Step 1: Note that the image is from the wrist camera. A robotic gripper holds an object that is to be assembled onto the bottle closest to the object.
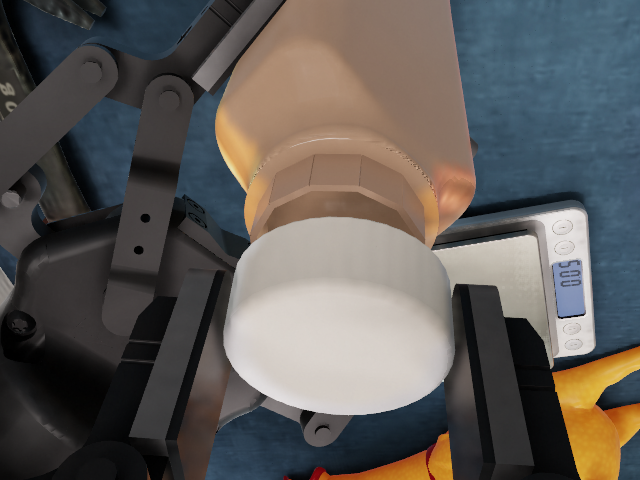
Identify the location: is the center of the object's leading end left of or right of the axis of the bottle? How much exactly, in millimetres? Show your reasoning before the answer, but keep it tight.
Leading end at (342, 291), bottle at (337, 255)
Gap along the axis ≈ 9.7 mm
Pushed straight on, it lands at (345, 256)
Its miss has a component of 8.0 px right
Scale that way ≈ 5.01 px/mm
Offset = 8.0 / 5.01 = 1.6 mm
So: 1.6 mm right
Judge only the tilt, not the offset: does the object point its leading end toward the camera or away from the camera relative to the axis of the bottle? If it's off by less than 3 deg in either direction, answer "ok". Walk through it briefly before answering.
If it were straight, the object would be seen about 45° from end-on
It's seen about 52° from end-on
Its back end leans 52 - 45 = 7° away from the camera, so its leading end points toward the camera
So: toward
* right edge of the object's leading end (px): (451, 300)
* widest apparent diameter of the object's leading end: 216 px
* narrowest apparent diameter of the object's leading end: 136 px
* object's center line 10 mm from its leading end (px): (338, 335)
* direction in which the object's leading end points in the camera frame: [0.08, -0.74, 0.67]
